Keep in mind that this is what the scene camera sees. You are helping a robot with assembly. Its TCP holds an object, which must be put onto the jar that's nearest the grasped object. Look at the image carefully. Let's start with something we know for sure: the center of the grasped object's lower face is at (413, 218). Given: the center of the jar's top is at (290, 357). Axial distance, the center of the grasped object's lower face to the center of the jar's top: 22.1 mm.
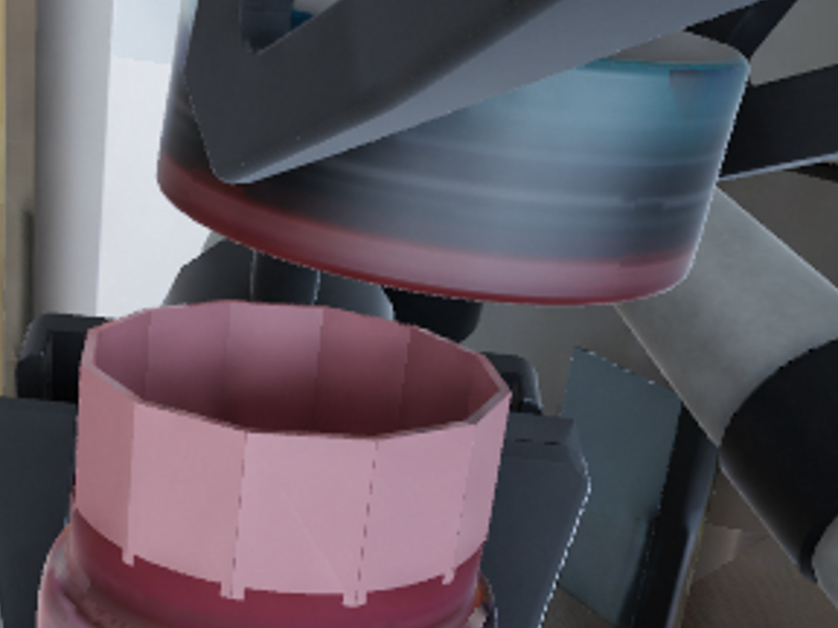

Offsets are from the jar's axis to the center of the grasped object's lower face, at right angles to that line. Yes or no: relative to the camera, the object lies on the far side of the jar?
No
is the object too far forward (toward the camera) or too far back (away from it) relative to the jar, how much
too far forward, 7.3 mm
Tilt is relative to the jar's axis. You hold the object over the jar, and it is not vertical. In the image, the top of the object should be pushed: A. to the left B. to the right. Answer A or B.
A
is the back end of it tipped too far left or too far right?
right
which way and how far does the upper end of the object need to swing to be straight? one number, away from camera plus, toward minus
+4°
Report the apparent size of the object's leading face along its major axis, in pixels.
538 px
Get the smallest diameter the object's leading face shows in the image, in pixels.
131 px
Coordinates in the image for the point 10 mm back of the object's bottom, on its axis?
(431, 138)
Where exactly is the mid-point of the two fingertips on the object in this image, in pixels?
(448, 139)
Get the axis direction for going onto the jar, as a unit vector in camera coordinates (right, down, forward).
[-0.07, 0.94, 0.35]
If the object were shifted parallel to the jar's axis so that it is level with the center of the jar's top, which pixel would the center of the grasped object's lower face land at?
(389, 386)
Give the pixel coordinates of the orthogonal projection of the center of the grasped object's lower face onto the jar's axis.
(308, 196)
